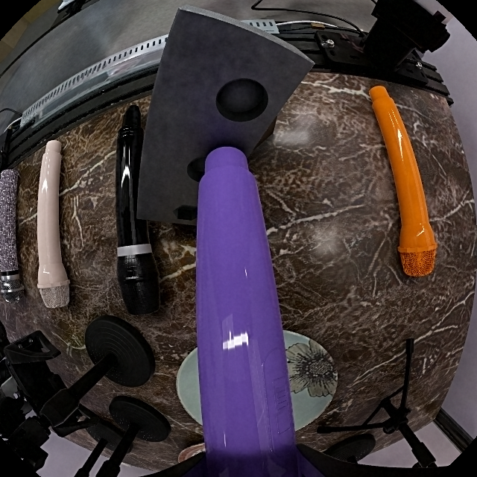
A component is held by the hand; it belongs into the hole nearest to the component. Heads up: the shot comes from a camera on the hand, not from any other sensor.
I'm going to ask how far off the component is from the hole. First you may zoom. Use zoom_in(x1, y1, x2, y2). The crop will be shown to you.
zoom_in(140, 90, 400, 350)
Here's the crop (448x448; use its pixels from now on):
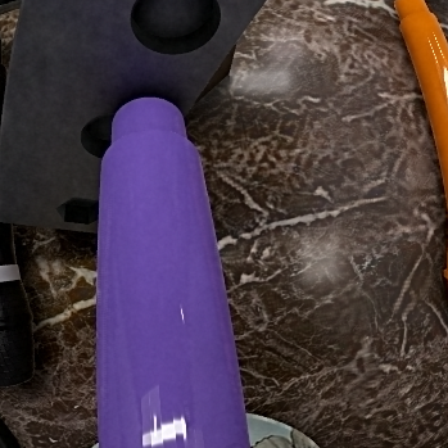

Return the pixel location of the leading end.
[147, 123]

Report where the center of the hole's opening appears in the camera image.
[114, 137]

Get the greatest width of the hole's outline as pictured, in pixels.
68 px

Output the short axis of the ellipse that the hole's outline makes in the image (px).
47 px

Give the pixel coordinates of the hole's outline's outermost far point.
[117, 159]

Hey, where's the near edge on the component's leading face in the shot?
[147, 95]

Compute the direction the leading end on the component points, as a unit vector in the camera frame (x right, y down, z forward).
[-0.08, -0.87, 0.49]

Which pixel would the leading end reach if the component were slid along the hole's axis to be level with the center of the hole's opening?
[147, 116]

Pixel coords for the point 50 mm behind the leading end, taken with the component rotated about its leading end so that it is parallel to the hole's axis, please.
[160, 251]

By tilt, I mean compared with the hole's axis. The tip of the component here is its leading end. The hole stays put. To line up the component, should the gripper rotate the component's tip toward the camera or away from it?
Rotate the tip 4° toward the camera.

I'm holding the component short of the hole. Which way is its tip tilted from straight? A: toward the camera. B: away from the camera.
B

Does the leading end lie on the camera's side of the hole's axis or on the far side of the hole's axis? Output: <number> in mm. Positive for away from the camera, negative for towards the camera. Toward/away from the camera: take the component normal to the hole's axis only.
-10.3

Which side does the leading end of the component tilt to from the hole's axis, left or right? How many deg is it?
Right, 1°

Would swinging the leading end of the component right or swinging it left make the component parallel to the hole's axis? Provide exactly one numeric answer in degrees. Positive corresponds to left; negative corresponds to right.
1

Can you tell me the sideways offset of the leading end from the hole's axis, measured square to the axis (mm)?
16.1 mm
